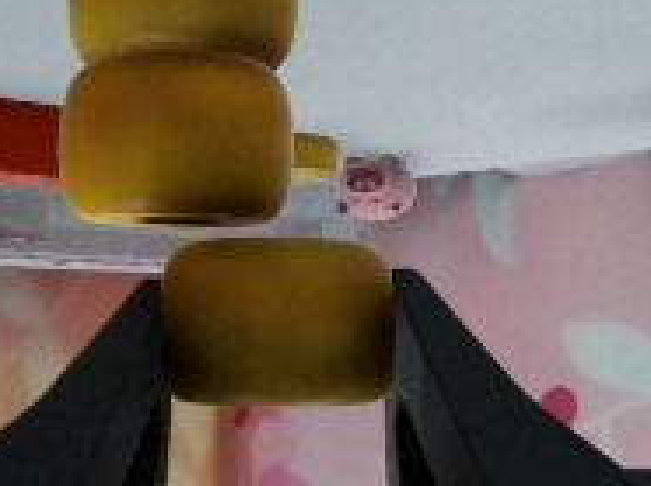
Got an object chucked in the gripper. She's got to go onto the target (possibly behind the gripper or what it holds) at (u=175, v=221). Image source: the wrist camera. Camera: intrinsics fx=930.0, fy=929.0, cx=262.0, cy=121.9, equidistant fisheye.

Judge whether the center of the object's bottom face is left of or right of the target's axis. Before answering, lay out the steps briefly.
Leading end at [278, 248], target at [175, 221]
Gap along the axis ≈ 3.2 mm
Pushed straight on, it lands at [278, 221]
Its miss has a component of 103.1 px right
Scale that way ≈ 8.3 px/mm
Offset = 103.1 / 8.3 = 12.4 mm
Final answer: right

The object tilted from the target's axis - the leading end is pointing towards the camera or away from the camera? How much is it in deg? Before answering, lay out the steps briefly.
If it were straight, the object would be seen about 87° from end-on
It's seen about 83° from end-on
Its rear end leans 87 - 83 = 4° towards the camera, so its leading end points away from the camera
Final answer: 4 deg away

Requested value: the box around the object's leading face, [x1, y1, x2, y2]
[171, 234, 386, 259]

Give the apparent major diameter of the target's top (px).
207

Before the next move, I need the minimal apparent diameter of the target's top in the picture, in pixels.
17

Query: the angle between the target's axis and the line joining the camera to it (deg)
85

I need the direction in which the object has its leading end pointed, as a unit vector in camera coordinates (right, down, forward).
[0.01, -0.97, 0.25]
